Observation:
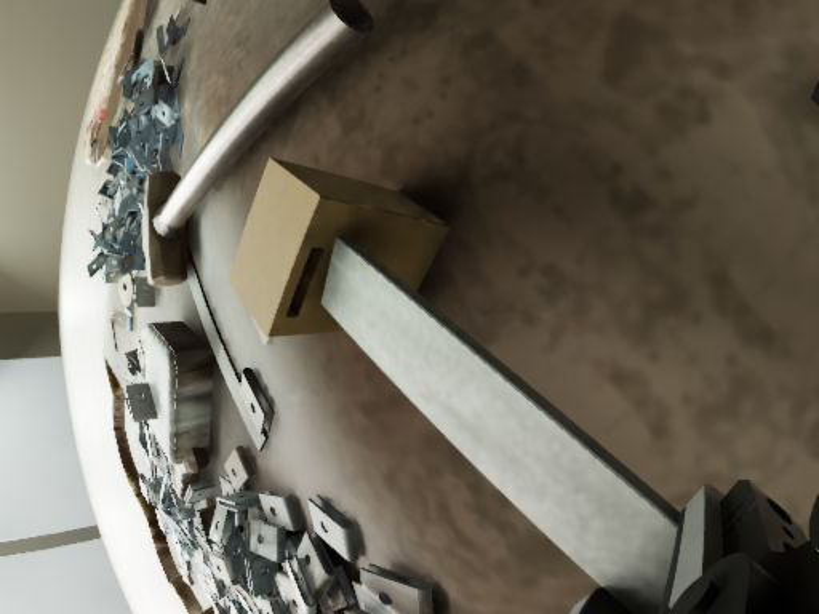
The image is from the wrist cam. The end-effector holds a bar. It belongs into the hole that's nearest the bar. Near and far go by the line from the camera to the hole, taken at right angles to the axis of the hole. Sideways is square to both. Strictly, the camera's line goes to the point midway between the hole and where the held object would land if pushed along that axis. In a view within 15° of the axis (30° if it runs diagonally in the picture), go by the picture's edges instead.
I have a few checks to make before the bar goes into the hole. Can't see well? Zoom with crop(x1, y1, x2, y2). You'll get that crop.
crop(240, 150, 570, 480)
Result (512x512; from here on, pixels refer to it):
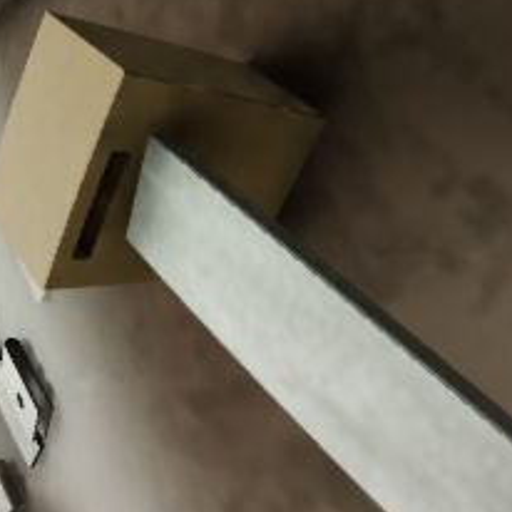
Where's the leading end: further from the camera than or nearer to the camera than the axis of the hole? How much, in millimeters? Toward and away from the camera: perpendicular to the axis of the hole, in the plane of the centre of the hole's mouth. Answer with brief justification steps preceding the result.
Leading end at (144, 186), hole at (99, 207)
Gap along the axis ≈ 1.2 mm
Pushed straight in, it lands at (140, 182)
Its miss has a component of 11.5 px further from the camera
Scale that way ≈ 3.38 px/mm
Offset = 11.5 / 3.38 = 3.4 mm
=> 3.4 mm further
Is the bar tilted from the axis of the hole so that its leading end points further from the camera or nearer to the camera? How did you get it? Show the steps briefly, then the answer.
Leading end at (144, 186)
50 mm back along its center line: (307, 341)
If it were straight, that would be at (315, 348)
The difference has a component of 10.1 px nearer to the camera
At about 2.31 px/mm, that's 10.1 / 2.31 = 4.4 mm
Its rear end leans asin(4.4 / 50) = 5° that way, so its leading end points further from the camera
=> further
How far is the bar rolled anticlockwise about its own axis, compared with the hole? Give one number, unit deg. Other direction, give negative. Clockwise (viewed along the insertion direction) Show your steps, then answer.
Across its leading end, its midline runs from (132, 237) to (157, 130)
Matched to the hole, that would run from (124, 237) to (166, 131)
So it's rolled about 10° anticlockwise
=> 10
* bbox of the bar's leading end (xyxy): [124, 130, 166, 238]
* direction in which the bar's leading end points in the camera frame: [-0.61, -0.53, 0.58]
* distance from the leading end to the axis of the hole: 9.9 mm
